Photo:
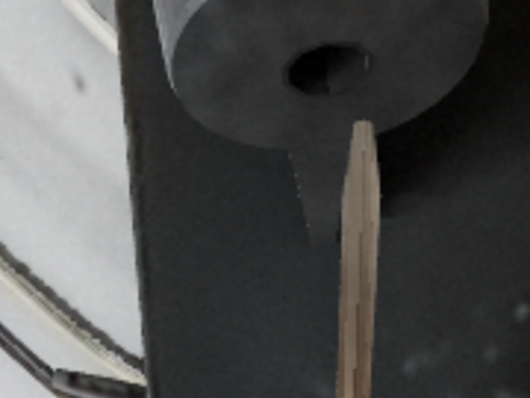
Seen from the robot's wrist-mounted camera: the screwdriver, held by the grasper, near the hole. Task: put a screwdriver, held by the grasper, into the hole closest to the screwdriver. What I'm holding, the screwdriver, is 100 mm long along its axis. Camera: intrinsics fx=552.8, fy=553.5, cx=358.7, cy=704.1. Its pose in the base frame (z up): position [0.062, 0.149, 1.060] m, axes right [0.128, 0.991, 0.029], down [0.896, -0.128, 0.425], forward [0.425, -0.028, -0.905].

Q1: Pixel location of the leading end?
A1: (364, 118)
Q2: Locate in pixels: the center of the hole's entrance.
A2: (327, 71)
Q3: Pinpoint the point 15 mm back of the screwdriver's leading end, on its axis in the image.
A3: (357, 300)
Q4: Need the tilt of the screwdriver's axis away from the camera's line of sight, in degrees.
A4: 70.0
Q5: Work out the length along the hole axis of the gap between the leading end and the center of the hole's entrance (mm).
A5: 3
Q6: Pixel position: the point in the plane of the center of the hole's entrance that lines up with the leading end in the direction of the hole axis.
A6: (360, 75)
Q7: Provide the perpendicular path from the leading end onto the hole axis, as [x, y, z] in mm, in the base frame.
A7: [0.0, -3.2, 1.5]
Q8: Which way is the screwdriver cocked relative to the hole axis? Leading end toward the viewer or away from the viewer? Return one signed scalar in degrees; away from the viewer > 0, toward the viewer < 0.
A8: -0.9
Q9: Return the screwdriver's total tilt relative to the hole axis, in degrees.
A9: 10.3
